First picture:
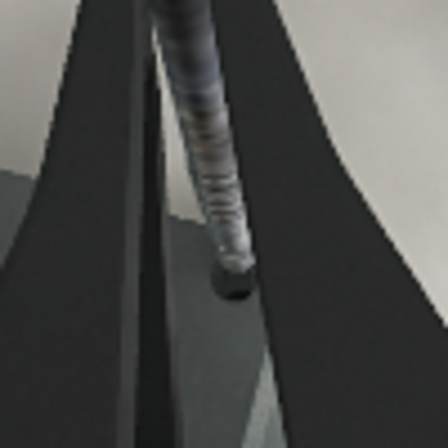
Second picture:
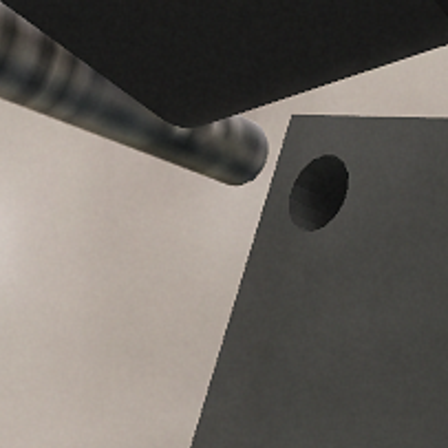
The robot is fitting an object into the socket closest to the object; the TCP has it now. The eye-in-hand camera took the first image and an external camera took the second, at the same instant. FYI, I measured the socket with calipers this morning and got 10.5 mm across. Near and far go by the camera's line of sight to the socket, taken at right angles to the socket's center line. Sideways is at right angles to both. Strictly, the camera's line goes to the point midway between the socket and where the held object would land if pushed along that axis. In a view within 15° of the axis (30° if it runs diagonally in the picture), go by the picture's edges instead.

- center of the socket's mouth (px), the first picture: (233,277)
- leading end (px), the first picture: (237,253)
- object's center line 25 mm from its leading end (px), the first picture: (228,209)
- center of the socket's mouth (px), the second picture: (317,193)
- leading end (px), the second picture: (250,158)
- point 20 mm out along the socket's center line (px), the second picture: (213,145)
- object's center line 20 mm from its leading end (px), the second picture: (132,106)
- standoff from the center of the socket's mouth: 11.4 mm
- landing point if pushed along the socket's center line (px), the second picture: (307,184)
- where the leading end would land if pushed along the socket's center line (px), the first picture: (241,268)
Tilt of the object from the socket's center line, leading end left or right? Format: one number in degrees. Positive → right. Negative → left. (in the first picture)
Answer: -1.0
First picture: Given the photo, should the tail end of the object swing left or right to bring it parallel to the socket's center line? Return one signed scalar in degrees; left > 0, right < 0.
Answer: 1.0
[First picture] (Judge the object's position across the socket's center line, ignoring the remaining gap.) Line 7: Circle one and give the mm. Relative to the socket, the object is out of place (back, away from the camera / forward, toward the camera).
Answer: Back, away from the camera, 1.5 mm
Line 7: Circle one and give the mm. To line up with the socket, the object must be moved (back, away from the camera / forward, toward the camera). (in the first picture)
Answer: Forward, toward the camera, 1.5 mm
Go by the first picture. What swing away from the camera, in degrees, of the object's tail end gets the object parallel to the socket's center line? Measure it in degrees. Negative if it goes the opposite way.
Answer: -2.3
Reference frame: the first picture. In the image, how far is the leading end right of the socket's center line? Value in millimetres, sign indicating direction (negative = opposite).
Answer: 2.2
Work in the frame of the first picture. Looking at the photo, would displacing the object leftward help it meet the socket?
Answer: Yes
